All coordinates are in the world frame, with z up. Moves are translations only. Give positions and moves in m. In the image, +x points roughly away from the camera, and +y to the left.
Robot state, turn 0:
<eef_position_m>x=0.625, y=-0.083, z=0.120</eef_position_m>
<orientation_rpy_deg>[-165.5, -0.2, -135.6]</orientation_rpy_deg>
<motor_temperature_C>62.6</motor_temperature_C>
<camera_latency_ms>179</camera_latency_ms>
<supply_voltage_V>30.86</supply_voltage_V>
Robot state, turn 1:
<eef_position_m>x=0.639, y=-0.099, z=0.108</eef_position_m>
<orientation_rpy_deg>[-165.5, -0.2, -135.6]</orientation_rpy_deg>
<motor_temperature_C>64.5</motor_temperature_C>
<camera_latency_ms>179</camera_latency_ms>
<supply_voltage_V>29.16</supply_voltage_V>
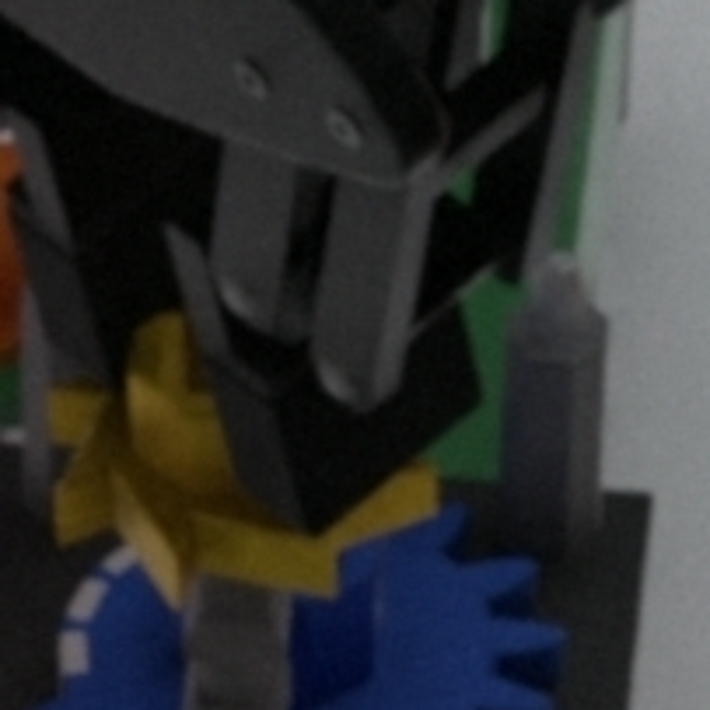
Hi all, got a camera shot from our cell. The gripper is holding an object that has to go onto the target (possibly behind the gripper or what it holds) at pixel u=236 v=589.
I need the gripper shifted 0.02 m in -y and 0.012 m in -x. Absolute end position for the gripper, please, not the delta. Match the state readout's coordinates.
x=0.627, y=-0.119, z=0.108
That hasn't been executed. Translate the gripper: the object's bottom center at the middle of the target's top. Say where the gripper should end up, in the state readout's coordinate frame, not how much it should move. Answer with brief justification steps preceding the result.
Now at x=0.639, y=-0.099, z=0.108
Move by x=0.000, y=0.000, z=-0.011
x: 0.639 + 0.000 = 0.639
y: -0.099 + 0.000 = -0.099
z: 0.108 - 0.011 = 0.097
Answer: x=0.639, y=-0.099, z=0.097
